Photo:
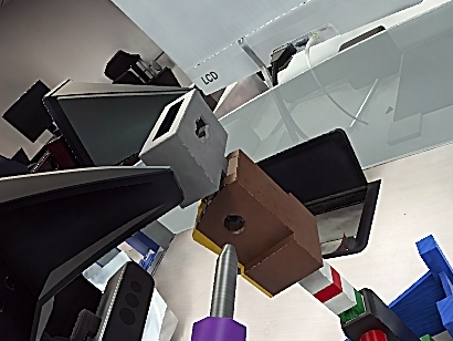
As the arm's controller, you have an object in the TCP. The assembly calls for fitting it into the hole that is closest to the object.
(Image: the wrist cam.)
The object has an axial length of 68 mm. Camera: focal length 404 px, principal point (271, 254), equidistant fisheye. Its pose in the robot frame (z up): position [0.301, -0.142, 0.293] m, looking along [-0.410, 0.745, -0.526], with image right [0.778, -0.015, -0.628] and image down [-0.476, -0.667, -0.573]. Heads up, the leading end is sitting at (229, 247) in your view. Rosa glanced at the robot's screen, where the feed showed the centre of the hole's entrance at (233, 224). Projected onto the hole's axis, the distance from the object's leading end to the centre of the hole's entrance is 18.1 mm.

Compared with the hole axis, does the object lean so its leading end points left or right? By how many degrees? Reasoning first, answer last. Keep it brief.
Leading end at (229, 247)
30 mm back along its center line: (220, 329)
If it were straight, that would be at (222, 318)
The difference has a component of 2.0 px left
At about 3.56 px/mm, that's 2.0 / 3.56 = 0.6 mm
Its tail end leans asin(0.6 / 30) = 1° that way, so its leading end points right
Answer: 1° right
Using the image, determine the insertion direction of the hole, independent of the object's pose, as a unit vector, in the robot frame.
[0.00, 1.00, 0.00]
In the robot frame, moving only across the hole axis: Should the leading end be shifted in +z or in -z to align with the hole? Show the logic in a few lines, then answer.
Move right ≈ 0.9 mm, along [0.69, 0.00, -0.73]
Move away from the camera ≈ 4.5 mm, along [-0.73, 0.00, -0.69]
z: 0.9 × -0.73 + 4.5 × -0.69 = -3.8 mm
Answer: -z
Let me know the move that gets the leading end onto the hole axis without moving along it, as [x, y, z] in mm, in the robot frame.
[-2.7, 0.0, -3.7]
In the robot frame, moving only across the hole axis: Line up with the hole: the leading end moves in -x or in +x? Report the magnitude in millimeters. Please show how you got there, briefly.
Move right ≈ 0.9 mm, along [0.69, 0.00, -0.73]
Move away from the camera ≈ 4.5 mm, along [-0.73, 0.00, -0.69]
x: 0.9 × 0.69 + 4.5 × -0.73 = -2.7 mm
Answer: 2.7 mm -x
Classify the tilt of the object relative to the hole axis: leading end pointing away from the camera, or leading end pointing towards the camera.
towards
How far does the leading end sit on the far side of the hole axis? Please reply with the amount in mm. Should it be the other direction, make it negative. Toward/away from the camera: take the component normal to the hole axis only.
-4.5
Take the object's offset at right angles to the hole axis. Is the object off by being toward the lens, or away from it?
Toward the lens, 4.5 mm.
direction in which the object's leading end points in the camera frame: [0.02, -0.79, 0.61]
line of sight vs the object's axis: 52°
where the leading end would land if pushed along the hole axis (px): (232, 214)
